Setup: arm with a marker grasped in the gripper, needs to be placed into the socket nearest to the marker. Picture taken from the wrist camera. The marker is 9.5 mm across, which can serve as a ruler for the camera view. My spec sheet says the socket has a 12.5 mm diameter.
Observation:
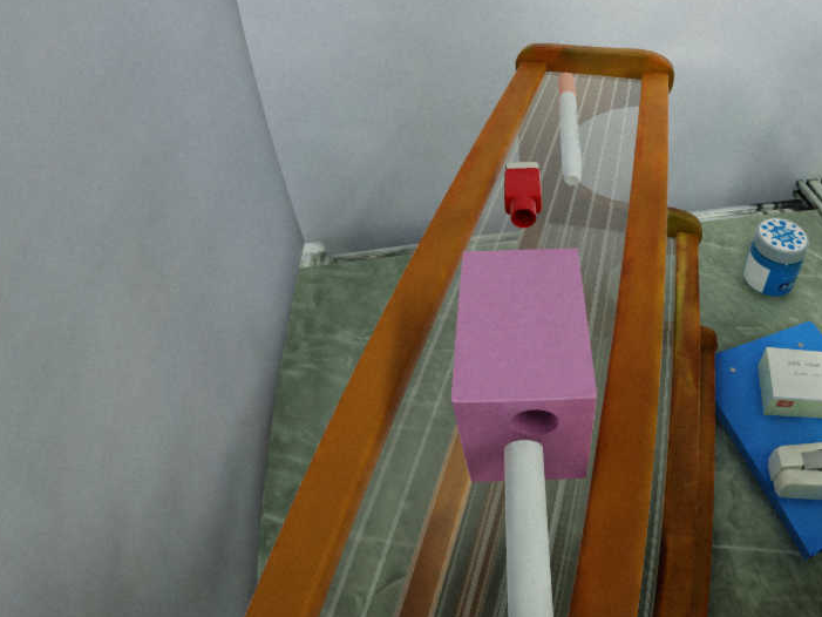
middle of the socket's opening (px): x=534, y=423
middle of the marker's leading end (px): x=523, y=449
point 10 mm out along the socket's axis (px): x=535, y=457
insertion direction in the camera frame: [-0.05, -0.67, 0.74]
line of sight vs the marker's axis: 61 deg
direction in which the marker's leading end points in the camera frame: [-0.05, -0.68, 0.73]
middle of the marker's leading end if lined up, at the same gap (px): x=535, y=446
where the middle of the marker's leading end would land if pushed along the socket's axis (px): x=523, y=426
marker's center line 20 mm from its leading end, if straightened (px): x=525, y=523

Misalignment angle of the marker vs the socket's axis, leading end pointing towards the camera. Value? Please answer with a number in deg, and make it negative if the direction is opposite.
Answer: 0
